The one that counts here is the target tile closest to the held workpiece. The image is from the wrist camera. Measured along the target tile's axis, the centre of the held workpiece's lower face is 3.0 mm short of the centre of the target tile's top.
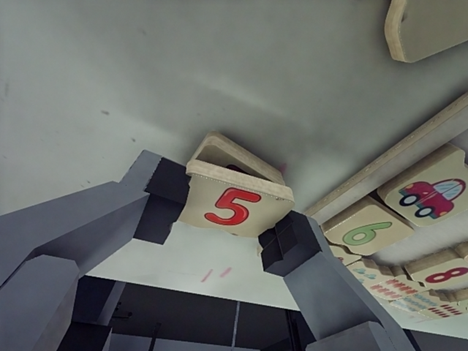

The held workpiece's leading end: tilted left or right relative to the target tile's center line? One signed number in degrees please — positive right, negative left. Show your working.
Leading end at (230, 199)
10 mm back along its center line: (228, 224)
If it were straight, that would be at (229, 222)
The difference has a component of 0.6 px left
At about 3.12 px/mm, that's 0.6 / 3.12 = 0.2 mm
Its tail end leans asin(0.2 / 10) = 1° that way, so its leading end points right
So: 1
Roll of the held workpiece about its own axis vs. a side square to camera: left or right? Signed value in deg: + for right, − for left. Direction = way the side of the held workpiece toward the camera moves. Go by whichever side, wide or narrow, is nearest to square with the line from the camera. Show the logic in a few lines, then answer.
Across its leading end, its midline runs from (181, 186) to (274, 211)
Square to the camera, that would run from (181, 196) to (279, 203)
So it's rolled about 17° right
So: 17
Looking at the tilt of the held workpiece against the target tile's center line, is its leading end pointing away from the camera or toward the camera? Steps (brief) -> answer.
Leading end at (230, 199)
10 mm back along its center line: (228, 224)
If it were straight, that would be at (229, 222)
The difference has a component of 2.3 px away from the camera
At about 1.97 px/mm, that's 2.3 / 1.97 = 1.2 mm
Its tail end leans asin(1.2 / 10) = 7° that way, so its leading end points toward the camera
So: Toward
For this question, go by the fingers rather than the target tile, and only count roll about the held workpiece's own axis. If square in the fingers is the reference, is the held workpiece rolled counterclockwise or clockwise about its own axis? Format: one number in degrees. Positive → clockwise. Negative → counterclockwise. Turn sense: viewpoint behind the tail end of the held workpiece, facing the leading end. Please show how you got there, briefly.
Across its leading end, its midline runs from (181, 186) to (274, 211)
Square in the fingers, that would run from (183, 181) to (270, 214)
So it's rolled about 9° counterclockwise
So: -9
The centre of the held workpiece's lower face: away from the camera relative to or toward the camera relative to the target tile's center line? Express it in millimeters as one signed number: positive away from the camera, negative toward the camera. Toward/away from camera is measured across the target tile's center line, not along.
0.0
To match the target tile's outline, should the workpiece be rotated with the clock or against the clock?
with
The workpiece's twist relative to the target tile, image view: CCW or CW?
CCW
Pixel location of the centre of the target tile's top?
(229, 193)
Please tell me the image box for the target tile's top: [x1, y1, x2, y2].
[175, 145, 285, 225]
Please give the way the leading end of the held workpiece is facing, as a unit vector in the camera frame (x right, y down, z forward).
[0.05, -0.70, 0.71]
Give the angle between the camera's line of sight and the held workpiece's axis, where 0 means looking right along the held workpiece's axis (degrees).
52°
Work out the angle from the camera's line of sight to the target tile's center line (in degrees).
44°
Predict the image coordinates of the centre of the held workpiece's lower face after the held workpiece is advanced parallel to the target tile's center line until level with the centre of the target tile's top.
(230, 193)
